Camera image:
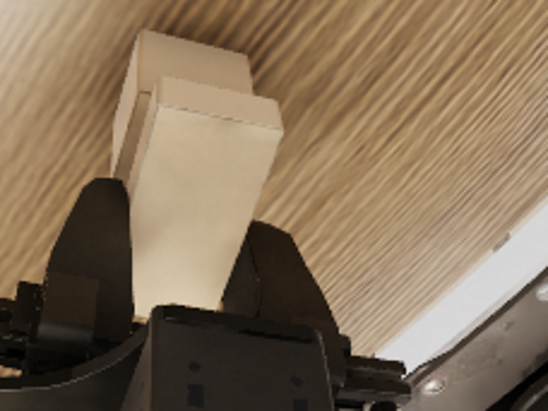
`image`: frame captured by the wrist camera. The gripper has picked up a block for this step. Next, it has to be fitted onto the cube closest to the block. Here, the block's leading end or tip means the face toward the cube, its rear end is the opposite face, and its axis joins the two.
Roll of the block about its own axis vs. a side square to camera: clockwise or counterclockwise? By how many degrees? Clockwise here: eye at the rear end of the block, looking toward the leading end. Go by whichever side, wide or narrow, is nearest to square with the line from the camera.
Clockwise, 18°
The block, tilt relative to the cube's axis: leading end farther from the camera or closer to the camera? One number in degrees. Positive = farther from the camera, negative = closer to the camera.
5
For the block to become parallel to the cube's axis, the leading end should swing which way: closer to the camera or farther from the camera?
Closer
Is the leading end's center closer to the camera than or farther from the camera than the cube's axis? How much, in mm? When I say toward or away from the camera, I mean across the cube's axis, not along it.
Farther, 10 mm
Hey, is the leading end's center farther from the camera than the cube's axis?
Yes
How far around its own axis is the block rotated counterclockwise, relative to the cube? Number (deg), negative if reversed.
1
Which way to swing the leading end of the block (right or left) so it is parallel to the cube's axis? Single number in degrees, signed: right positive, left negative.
1
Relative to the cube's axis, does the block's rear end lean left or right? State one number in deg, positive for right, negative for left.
1
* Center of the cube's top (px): [181, 154]
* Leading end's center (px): [184, 194]
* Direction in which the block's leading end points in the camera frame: [0.01, -0.54, 0.84]
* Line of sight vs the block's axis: 35°
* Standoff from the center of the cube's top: 3 mm
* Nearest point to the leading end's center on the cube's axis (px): [182, 162]
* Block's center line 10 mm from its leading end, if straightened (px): [185, 221]
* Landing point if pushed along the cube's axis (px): [184, 185]
